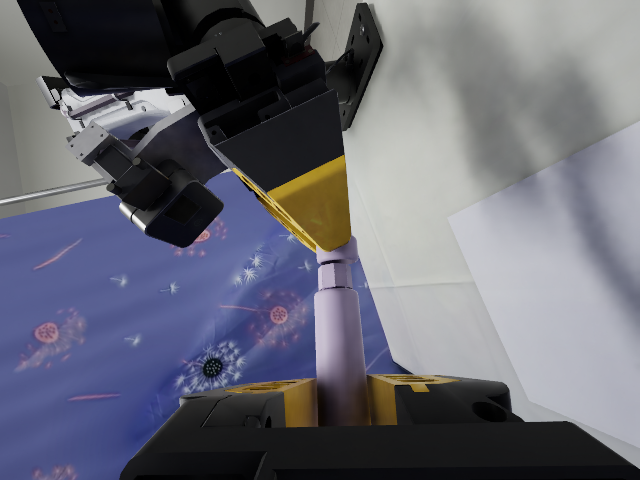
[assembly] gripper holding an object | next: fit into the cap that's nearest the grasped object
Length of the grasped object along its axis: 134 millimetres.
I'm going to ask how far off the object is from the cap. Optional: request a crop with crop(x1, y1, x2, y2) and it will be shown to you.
crop(230, 220, 410, 400)
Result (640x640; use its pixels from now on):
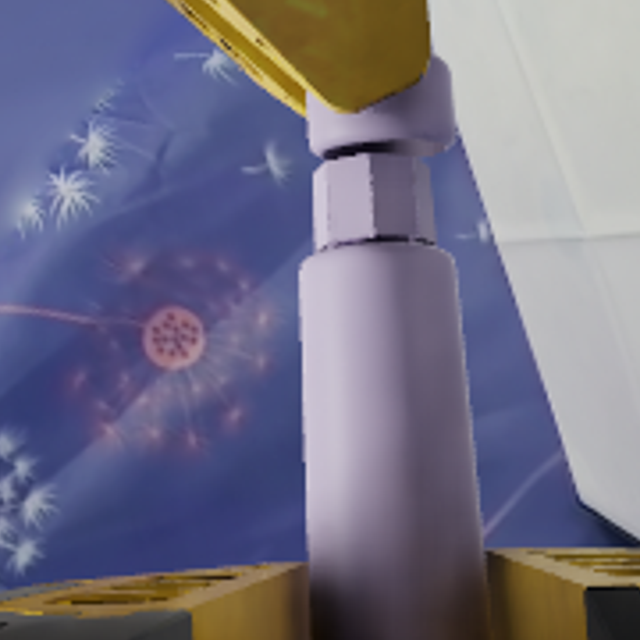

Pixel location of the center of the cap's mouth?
(383, 151)

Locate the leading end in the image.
(370, 171)

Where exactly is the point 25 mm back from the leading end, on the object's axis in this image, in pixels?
(382, 351)

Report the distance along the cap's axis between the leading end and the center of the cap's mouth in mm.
3 mm

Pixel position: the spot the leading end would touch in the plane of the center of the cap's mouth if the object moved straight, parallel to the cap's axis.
(369, 152)

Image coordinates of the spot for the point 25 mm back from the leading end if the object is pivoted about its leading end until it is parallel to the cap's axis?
(383, 351)

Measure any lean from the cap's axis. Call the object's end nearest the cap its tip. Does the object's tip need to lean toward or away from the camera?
It needs to lean toward the camera.

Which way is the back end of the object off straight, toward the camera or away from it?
Toward the camera, by 8°.

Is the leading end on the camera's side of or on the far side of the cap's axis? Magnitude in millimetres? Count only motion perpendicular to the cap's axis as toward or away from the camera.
Can't tell exactly from this view: somewhere between 11 mm to the camera's side and 2 mm to the far side. I'd look again from closer, or from another side.
